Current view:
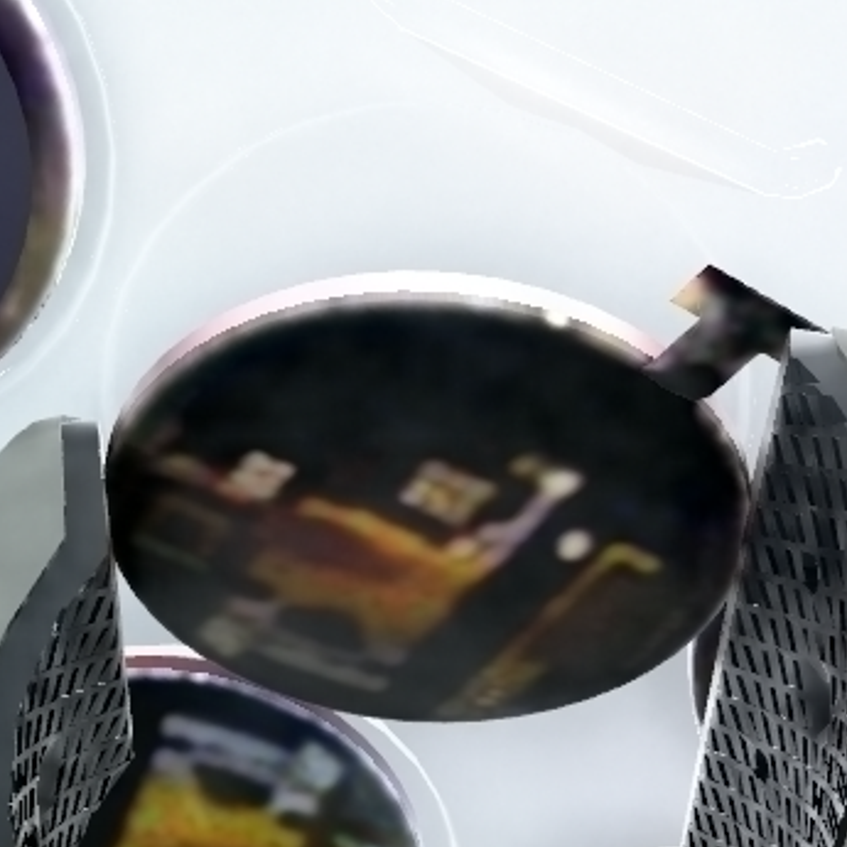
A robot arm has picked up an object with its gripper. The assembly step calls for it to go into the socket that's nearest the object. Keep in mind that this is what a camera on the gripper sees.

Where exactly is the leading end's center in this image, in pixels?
[427, 507]
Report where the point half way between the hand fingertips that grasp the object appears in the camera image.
[428, 458]
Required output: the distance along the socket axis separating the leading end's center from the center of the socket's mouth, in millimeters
9
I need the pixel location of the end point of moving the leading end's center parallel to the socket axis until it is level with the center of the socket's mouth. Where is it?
[428, 445]
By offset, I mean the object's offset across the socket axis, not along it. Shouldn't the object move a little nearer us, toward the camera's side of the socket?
Yes
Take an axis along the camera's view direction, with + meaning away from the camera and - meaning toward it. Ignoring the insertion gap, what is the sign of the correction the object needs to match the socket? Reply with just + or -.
-
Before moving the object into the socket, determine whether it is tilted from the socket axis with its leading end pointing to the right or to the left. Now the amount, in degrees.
1° right
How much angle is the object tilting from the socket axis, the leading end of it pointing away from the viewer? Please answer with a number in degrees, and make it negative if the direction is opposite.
-18
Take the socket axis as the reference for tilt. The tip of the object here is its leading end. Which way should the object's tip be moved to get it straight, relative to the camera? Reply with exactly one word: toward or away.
away
